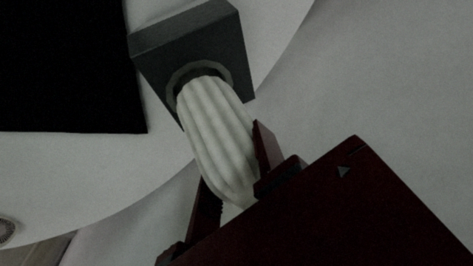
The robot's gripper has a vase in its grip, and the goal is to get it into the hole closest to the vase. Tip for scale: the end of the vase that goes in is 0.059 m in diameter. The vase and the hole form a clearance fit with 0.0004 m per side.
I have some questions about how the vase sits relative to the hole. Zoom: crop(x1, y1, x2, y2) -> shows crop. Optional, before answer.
crop(120, 0, 340, 220)
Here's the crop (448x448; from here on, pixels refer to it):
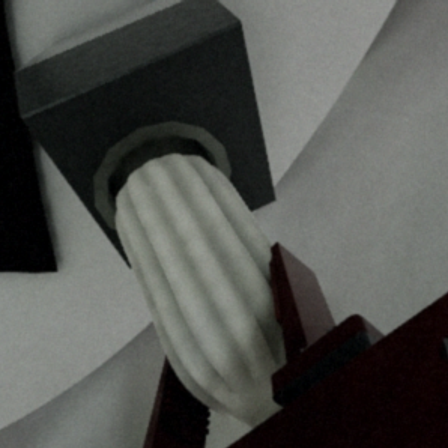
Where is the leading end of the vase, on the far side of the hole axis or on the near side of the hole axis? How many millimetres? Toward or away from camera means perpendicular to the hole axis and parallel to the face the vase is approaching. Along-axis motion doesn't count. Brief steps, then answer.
Leading end at (164, 190), hole at (165, 187)
Gap along the axis ≈ 6.9 mm
Pushed straight in, it lands at (160, 182)
Its miss has a component of 7.4 px to the near side
Scale that way ≈ 1.59 px/mm
Offset = 7.4 / 1.59 = 4.7 mm
Answer: 4.7 mm to the near side
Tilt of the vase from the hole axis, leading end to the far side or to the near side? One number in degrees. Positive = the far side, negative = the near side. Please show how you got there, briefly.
Leading end at (164, 190)
50 mm back along its center line: (205, 266)
If it were straight, that would be at (197, 258)
The difference has a component of 12.2 px to the far side
At about 1.5 px/mm, that's 12.2 / 1.5 = 8.1 mm
Its tail end leans asin(8.1 / 50) = 9° that way, so its leading end points to the near side
Answer: -9
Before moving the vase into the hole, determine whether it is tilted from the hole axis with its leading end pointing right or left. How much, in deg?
2 degrees left
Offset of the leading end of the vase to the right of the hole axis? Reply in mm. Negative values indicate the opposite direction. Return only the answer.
-1.1
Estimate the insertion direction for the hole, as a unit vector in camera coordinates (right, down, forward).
[-0.39, -0.70, 0.60]
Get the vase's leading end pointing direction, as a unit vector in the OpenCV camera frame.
[-0.45, -0.76, 0.46]
